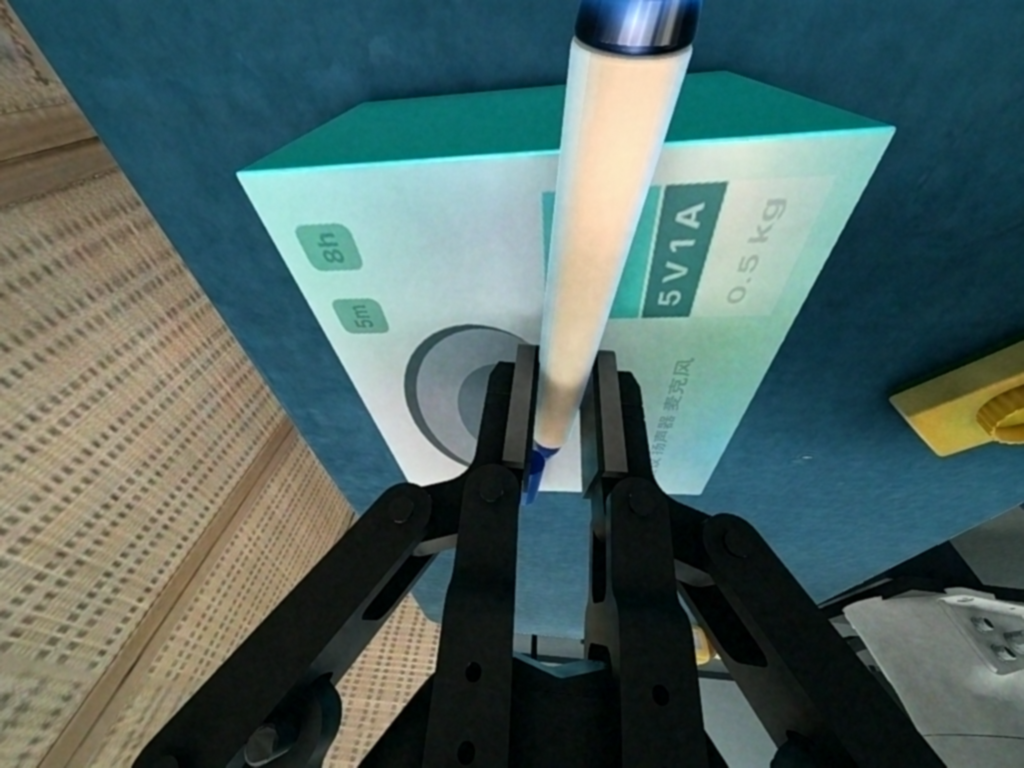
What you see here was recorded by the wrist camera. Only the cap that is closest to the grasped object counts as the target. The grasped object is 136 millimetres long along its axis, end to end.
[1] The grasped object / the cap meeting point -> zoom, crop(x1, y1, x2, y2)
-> crop(480, 400, 600, 520)
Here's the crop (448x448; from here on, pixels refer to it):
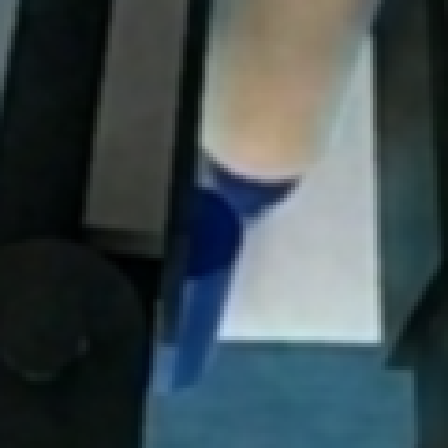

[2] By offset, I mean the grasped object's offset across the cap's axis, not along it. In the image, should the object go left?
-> Yes

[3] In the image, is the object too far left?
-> No

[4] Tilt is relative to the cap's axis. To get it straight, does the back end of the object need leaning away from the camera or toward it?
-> Away from the camera

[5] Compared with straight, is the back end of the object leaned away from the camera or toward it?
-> Toward the camera

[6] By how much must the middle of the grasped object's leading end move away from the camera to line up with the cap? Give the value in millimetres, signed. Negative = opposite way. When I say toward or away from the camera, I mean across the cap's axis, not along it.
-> +3.2

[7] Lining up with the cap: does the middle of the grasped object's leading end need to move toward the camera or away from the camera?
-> away

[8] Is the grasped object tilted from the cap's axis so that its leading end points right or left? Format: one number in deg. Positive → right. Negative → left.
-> +1

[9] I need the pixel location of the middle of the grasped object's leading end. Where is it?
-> [247, 200]

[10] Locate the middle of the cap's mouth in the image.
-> [186, 229]

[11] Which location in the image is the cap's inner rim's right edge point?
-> [239, 240]

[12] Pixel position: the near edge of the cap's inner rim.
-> [176, 274]

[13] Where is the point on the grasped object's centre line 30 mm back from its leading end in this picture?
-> [272, 78]

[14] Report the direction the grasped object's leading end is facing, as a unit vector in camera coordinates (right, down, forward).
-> [0.00, 0.55, 0.83]

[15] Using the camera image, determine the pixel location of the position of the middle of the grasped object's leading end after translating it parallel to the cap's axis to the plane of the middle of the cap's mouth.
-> [234, 262]

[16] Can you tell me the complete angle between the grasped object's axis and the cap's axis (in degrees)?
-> 12°
